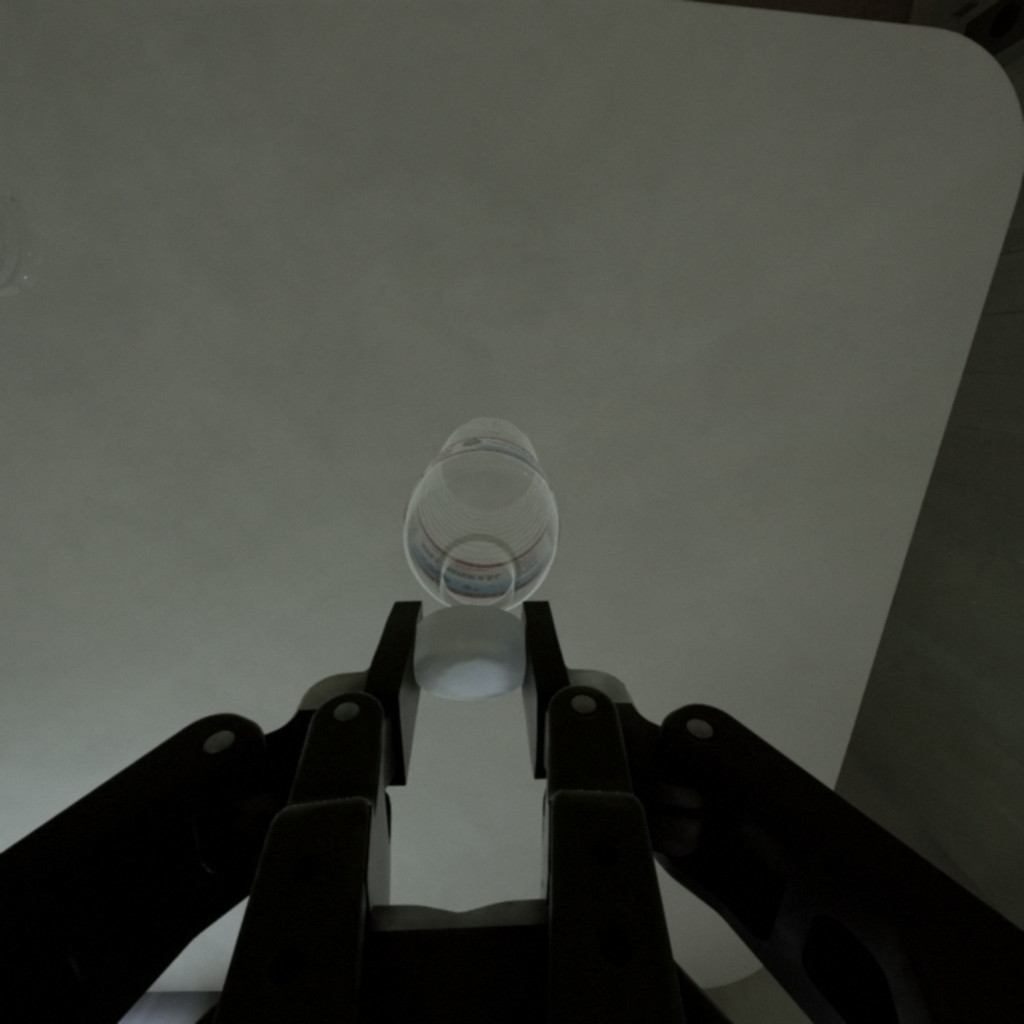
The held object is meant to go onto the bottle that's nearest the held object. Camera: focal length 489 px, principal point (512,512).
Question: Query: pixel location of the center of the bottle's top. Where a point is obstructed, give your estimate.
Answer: (477,589)
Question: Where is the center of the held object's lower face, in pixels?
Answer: (471,634)
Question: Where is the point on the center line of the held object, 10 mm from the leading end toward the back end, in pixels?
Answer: (470,672)
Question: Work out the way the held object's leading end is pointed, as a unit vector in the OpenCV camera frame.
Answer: [-0.03, -0.72, 0.69]
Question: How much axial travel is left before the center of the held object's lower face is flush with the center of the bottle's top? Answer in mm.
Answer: 25.0 mm
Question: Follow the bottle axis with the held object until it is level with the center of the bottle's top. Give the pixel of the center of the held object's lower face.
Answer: (475,589)
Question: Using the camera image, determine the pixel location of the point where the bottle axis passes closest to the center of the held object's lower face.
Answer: (474,634)
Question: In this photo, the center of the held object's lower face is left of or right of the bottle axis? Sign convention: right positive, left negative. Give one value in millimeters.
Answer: -0.6
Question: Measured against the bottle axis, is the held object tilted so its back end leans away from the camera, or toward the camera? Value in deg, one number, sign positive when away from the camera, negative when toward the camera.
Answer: 29
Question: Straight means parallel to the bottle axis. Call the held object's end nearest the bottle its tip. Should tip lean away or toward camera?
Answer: away
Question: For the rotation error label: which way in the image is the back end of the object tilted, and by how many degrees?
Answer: Right, 2°
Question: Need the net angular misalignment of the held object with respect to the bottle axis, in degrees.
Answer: 29
